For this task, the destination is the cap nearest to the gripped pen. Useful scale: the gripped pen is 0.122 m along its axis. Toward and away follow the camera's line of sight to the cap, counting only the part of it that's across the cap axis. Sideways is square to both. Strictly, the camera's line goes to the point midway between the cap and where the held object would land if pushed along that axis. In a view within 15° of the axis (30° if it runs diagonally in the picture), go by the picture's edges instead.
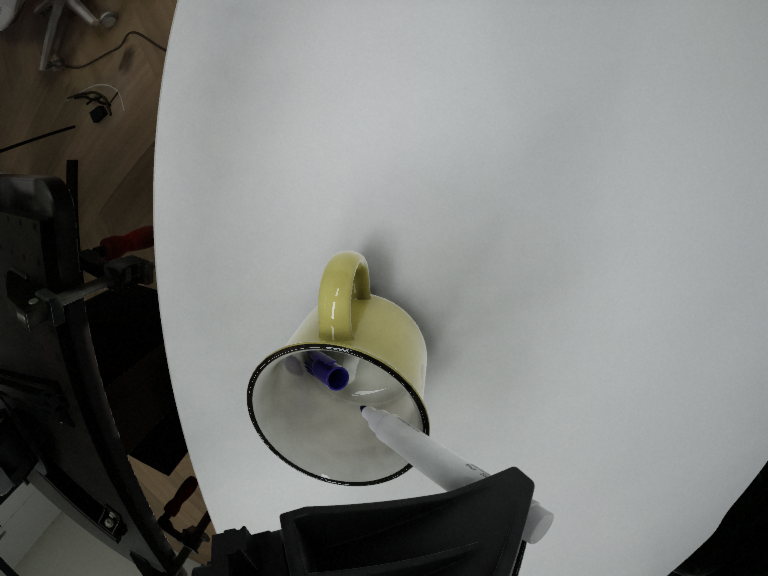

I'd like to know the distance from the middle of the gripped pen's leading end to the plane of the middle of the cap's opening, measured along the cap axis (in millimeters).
26.5

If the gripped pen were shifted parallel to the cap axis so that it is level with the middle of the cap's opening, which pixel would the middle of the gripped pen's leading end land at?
(339, 391)

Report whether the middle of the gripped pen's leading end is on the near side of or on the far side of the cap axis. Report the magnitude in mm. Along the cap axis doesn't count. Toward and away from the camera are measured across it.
6.3 mm to the far side

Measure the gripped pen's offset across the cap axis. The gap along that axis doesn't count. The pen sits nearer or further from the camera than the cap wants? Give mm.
Further, 6.3 mm.

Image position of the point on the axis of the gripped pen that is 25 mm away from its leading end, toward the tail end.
(384, 424)

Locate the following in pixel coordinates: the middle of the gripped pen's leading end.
(361, 406)

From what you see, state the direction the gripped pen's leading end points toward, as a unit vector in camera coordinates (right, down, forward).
[-0.53, -0.09, 0.85]

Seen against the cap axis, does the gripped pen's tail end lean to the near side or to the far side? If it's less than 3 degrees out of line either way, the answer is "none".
none

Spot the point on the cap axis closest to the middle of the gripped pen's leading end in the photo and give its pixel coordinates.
(359, 393)

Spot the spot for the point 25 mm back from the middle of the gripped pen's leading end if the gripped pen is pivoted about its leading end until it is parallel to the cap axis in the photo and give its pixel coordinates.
(385, 424)

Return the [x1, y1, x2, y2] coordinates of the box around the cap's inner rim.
[328, 368, 347, 388]

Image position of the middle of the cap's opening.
(338, 379)

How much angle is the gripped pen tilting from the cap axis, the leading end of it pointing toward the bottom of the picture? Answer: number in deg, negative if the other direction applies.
-1

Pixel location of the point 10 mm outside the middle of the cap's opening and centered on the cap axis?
(345, 384)

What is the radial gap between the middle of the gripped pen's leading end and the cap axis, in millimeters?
8.5
